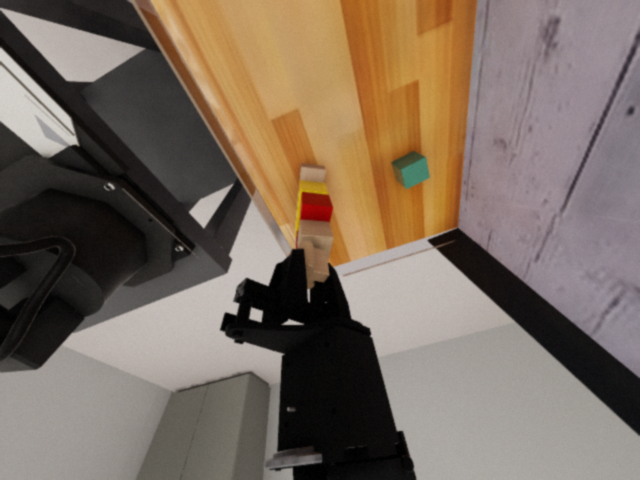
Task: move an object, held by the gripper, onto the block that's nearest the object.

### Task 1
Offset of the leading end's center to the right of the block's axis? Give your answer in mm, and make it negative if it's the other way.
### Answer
-8.0
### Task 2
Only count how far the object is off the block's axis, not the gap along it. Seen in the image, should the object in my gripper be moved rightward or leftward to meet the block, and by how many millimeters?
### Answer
Rightward, 8.0 mm
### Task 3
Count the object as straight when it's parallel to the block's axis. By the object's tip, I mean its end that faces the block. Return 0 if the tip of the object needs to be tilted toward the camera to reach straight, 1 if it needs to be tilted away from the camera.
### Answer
1
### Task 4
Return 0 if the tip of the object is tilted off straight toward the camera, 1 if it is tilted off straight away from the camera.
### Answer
0
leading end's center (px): [306, 253]
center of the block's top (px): [315, 249]
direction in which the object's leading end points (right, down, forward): [-0.07, -0.69, 0.72]
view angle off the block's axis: 39°
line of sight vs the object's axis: 48°
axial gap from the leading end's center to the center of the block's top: 7.9 mm
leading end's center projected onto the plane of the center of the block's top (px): [306, 248]
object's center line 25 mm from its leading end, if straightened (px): [307, 274]
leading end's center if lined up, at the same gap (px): [316, 255]
